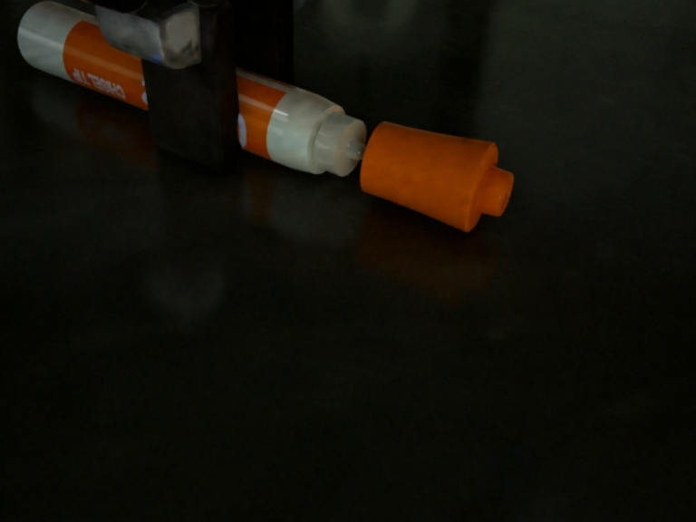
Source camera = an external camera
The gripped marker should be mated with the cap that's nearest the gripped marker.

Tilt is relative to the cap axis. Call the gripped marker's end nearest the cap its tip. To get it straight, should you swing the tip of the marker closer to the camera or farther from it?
farther
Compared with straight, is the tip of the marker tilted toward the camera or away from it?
The tip is tilted 7° toward the camera.
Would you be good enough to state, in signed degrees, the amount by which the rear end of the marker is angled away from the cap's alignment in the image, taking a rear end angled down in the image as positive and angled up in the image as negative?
-4°
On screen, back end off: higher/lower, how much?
Higher, 4°
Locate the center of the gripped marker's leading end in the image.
(366, 154)
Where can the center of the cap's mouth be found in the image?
(375, 157)
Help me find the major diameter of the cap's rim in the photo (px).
66
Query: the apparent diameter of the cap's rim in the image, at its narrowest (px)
21
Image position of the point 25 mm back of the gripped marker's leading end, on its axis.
(272, 119)
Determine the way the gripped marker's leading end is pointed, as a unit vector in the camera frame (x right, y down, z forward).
[0.83, 0.37, -0.41]
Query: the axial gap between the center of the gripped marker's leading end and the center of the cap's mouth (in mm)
2.2
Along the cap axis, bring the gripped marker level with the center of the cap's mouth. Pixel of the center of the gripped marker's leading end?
(375, 156)
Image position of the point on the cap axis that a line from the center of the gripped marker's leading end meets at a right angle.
(365, 154)
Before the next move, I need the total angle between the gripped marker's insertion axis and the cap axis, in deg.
8
